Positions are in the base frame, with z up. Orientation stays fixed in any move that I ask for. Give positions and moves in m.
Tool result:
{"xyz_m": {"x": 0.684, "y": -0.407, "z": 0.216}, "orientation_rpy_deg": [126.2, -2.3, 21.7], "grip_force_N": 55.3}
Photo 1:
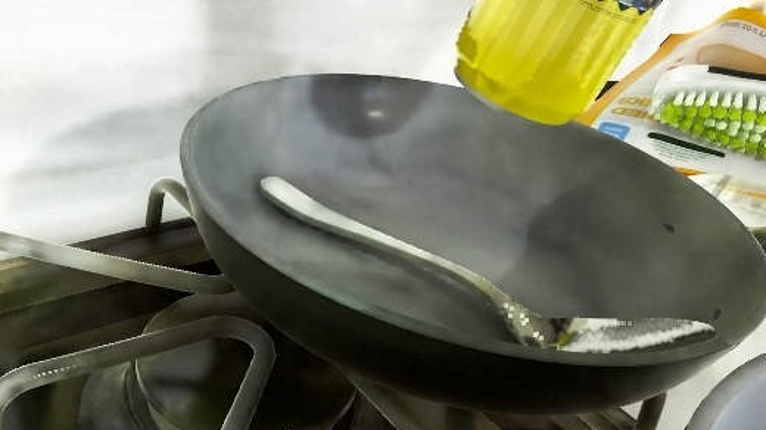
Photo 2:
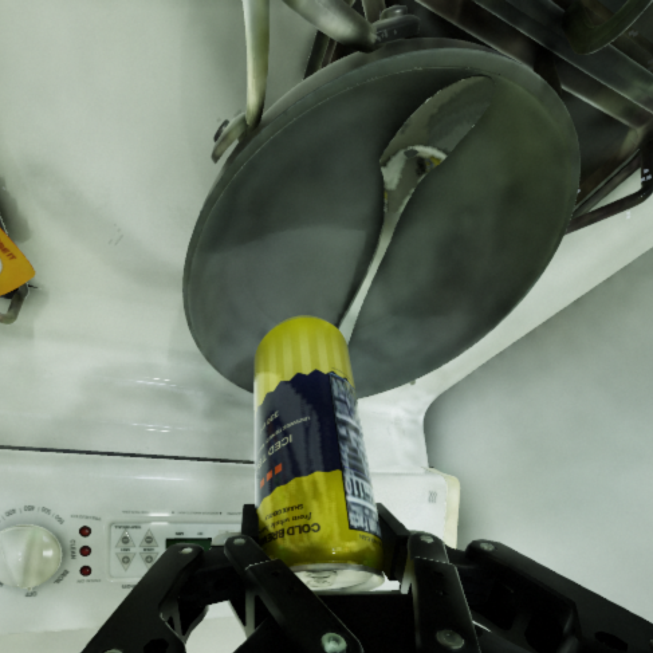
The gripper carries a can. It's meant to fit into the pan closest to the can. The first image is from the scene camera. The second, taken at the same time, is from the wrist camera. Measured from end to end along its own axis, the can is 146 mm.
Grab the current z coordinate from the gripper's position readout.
0.216 m

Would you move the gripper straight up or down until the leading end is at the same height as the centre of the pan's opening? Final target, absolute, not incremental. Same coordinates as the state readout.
{"x": 0.684, "y": -0.407, "z": 0.194}
